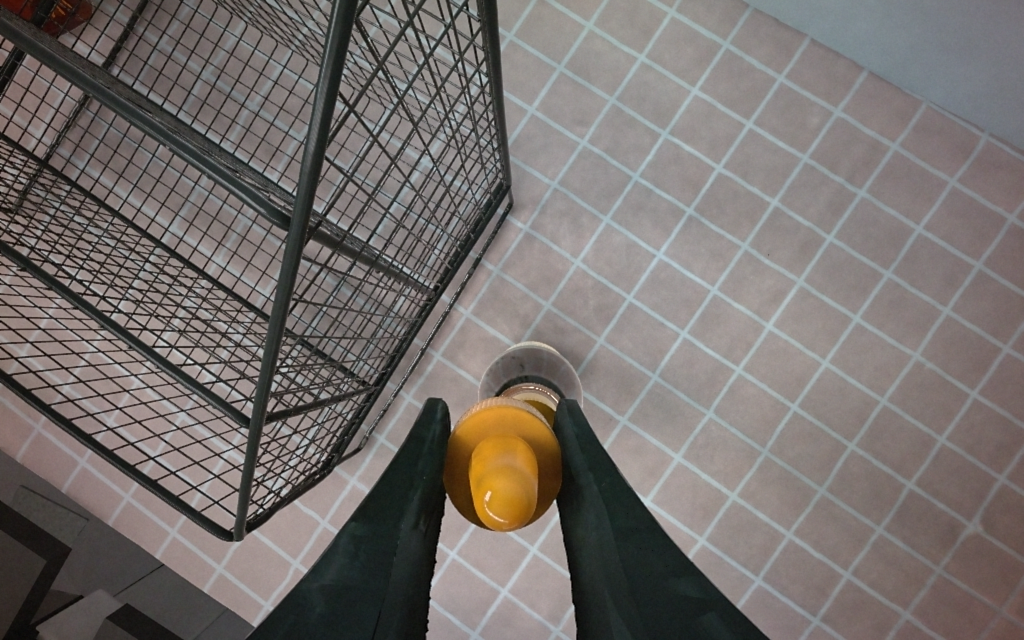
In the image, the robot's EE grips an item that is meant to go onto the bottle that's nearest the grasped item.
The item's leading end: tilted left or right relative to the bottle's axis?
Left

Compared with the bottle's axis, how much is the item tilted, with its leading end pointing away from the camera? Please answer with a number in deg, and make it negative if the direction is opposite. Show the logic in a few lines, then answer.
If it were straight, the item would be seen about 19° from end-on
It's seen about 11° from end-on
Its rear end leans 19 - 11 = 8° towards the camera, so its leading end points away from the camera
=> 8
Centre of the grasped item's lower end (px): (501, 451)
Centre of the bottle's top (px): (528, 436)
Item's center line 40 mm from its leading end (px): (504, 495)
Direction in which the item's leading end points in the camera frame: [-0.04, 0.14, 0.99]
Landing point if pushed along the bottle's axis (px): (506, 432)
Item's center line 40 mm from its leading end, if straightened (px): (484, 521)
